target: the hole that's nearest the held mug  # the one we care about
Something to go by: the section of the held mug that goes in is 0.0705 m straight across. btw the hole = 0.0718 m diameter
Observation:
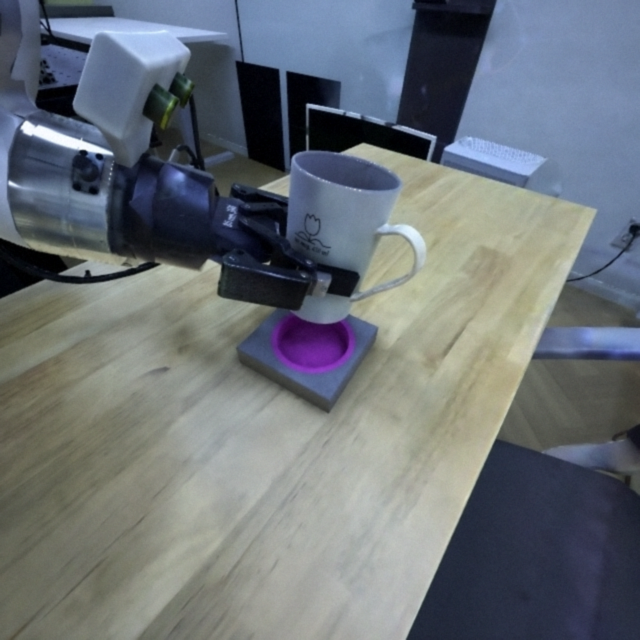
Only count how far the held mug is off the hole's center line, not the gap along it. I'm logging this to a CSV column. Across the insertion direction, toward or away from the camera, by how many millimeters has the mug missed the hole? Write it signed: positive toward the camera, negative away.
-28
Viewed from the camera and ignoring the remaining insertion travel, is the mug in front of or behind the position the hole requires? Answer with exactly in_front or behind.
behind
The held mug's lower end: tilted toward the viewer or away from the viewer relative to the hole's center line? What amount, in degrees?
5 degrees toward
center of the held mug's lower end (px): (317, 301)
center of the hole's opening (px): (313, 337)
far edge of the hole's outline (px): (313, 312)
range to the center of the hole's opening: 31.2 cm
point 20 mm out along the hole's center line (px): (313, 324)
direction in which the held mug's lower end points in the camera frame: [-0.19, 0.74, 0.65]
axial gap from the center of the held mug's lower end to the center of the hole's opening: 22 mm
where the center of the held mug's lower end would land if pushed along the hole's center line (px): (316, 317)
